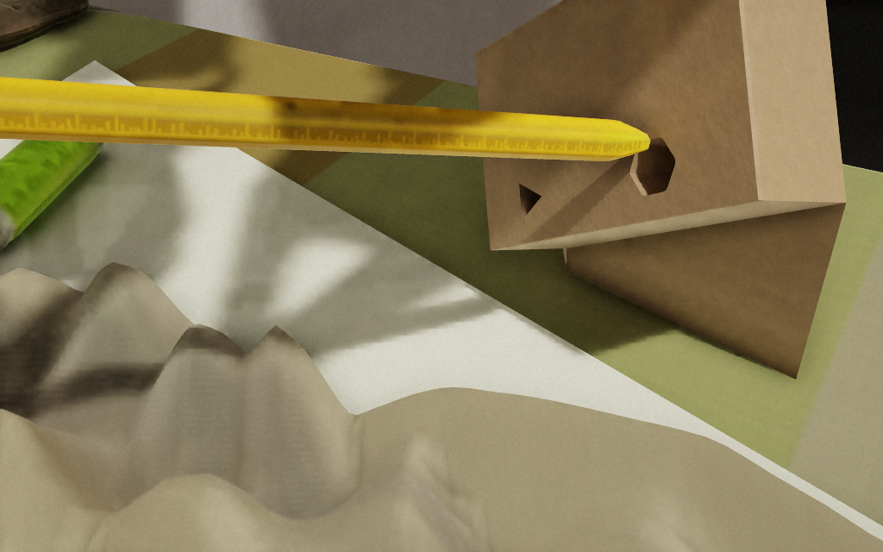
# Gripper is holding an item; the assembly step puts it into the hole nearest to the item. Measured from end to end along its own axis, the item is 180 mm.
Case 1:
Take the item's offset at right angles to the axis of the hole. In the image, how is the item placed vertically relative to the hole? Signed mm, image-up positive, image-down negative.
+4.4 mm
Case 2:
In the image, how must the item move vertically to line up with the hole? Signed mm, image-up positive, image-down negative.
-4.4 mm
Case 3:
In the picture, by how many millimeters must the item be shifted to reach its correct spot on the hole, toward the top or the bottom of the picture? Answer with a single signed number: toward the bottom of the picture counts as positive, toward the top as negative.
+4.4 mm
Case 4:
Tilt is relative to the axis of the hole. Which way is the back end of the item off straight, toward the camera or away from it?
Away from the camera, by 6°.
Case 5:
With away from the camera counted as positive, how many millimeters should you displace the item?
-1.4 mm
